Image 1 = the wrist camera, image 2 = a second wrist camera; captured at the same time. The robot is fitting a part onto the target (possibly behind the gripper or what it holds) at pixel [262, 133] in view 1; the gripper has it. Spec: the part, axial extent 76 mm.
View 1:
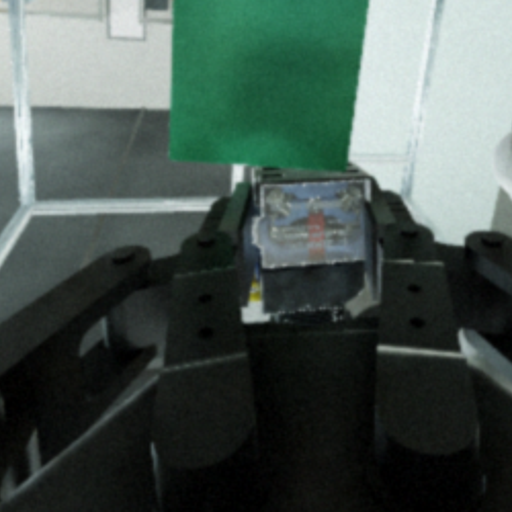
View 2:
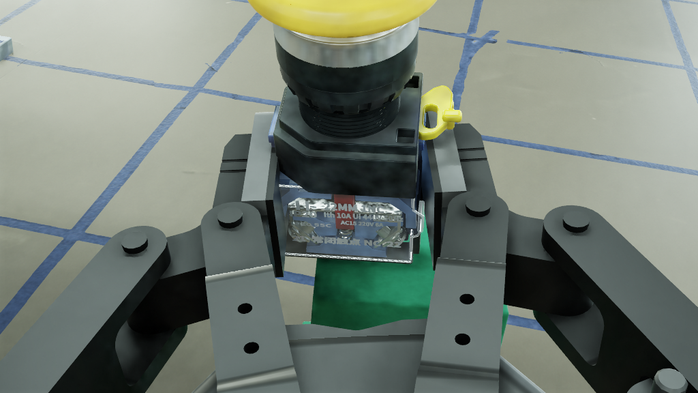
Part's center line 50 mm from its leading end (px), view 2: [344, 60]
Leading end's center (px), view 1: [309, 170]

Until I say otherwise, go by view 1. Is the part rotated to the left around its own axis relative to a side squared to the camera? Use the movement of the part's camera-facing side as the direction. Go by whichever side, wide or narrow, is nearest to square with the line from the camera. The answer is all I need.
No

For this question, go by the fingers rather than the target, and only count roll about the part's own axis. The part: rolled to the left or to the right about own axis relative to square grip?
Right
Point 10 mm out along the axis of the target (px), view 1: [259, 162]
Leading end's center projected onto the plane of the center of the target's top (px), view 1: [312, 142]

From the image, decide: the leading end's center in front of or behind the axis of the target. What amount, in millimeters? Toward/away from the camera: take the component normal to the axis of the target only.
In front, 4 mm

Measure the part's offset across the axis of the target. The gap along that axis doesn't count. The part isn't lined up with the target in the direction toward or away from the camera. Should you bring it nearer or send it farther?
Farther

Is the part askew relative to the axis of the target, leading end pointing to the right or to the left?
Left

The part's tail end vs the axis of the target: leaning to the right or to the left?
Right
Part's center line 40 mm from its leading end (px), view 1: [312, 296]
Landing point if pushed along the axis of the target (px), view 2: [348, 250]
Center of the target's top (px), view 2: [408, 244]
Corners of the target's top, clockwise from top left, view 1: [199, 104], [328, 114], [347, 173], [167, 161]
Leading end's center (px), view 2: [351, 220]

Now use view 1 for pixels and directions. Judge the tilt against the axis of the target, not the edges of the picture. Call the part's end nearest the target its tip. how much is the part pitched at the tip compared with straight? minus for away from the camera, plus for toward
-14°
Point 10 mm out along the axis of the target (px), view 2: [413, 213]

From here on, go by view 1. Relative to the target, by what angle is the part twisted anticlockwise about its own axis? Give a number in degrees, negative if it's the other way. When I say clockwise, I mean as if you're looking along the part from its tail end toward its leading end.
-4

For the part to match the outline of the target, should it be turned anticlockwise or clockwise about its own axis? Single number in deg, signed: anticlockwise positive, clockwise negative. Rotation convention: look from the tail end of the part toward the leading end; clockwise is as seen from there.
4

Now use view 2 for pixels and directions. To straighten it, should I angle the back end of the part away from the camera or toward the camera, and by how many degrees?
Away from the camera, 15 degrees

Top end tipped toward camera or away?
toward

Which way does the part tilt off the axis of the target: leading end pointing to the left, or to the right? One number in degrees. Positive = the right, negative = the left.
5

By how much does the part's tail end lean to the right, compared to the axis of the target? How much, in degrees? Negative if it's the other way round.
-5
